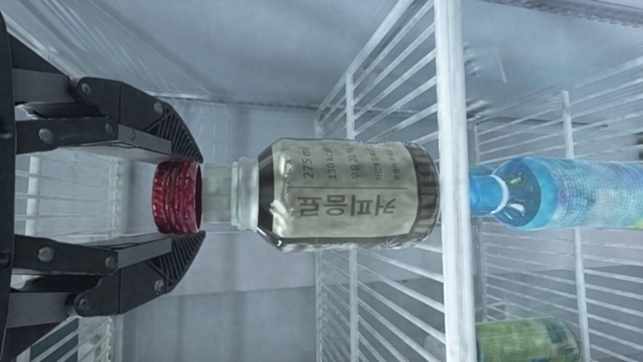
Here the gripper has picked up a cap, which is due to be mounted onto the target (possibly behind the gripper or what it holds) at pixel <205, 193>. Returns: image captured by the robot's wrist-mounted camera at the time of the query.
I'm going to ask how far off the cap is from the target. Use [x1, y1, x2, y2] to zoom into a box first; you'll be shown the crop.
[120, 150, 240, 270]
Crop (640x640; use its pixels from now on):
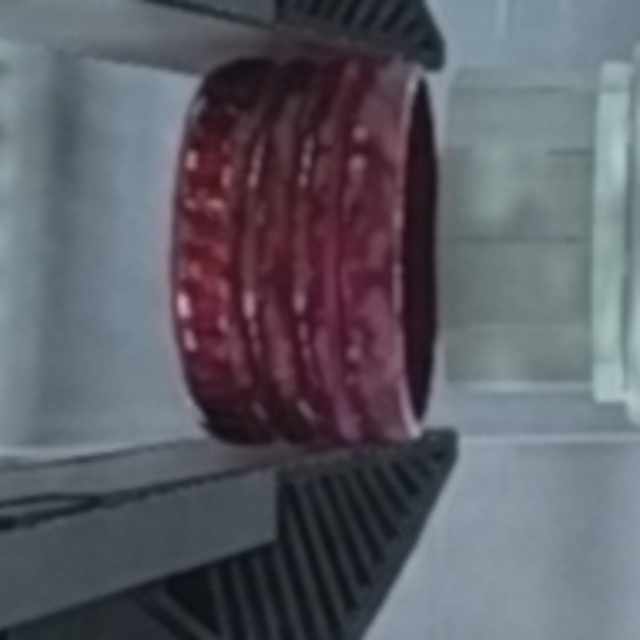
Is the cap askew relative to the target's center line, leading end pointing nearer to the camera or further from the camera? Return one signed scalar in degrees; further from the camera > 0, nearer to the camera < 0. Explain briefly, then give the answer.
Leading end at [424, 249]
10 mm back along its center line: [316, 250]
If it were straight, that would be at [316, 249]
The difference has a component of 0.5 px nearer to the camera
At about 1.97 px/mm, that's 0.5 / 1.97 = 0.3 mm
Its tail end leans asin(0.3 / 10) = 2° that way, so its leading end points further from the camera
Answer: 2
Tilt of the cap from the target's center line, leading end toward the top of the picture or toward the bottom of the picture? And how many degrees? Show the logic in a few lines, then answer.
Leading end at [424, 249]
10 mm back along its center line: [316, 250]
If it were straight, that would be at [316, 249]
The difference has a component of 1.5 px toward the bottom of the picture
At about 10.18 px/mm, that's 1.5 / 10.18 = 0.1 mm
Its tail end leans asin(0.1 / 10) = 1° that way, so its leading end points toward the top of the picture
Answer: 1 degree up
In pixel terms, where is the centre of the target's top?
[457, 230]
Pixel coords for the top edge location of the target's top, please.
[459, 68]
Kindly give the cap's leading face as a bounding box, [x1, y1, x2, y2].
[402, 58, 442, 442]
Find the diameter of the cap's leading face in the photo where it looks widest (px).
384
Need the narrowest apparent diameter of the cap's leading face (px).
40
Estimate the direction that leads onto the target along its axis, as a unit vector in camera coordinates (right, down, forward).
[0.97, 0.01, 0.24]
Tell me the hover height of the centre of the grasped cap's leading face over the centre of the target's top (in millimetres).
2.6
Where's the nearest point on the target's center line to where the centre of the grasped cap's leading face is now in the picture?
[429, 229]
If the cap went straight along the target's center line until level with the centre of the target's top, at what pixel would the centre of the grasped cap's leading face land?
[452, 249]
